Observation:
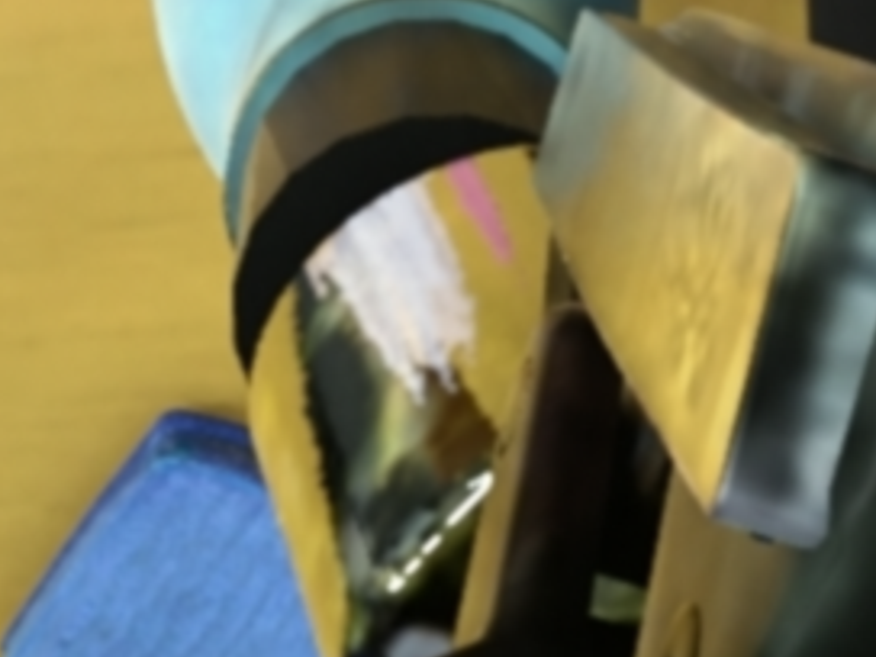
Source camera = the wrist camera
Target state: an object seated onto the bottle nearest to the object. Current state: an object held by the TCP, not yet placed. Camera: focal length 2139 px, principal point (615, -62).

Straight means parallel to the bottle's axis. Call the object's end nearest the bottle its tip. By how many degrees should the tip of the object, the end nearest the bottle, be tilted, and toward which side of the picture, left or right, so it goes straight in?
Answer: 11° to the right
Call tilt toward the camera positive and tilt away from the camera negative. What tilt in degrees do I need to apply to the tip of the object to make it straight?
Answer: -18°
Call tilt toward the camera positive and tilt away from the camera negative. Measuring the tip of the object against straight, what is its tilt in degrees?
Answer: +18°
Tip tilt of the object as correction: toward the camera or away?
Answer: As correction, the tip should be tilted 18° away from the camera.
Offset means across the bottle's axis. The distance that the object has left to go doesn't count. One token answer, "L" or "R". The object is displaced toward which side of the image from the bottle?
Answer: R
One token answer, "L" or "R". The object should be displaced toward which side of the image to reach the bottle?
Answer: L
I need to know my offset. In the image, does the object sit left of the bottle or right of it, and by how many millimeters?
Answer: Right of it, 4.3 mm
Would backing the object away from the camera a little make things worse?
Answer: No
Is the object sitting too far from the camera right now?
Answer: No
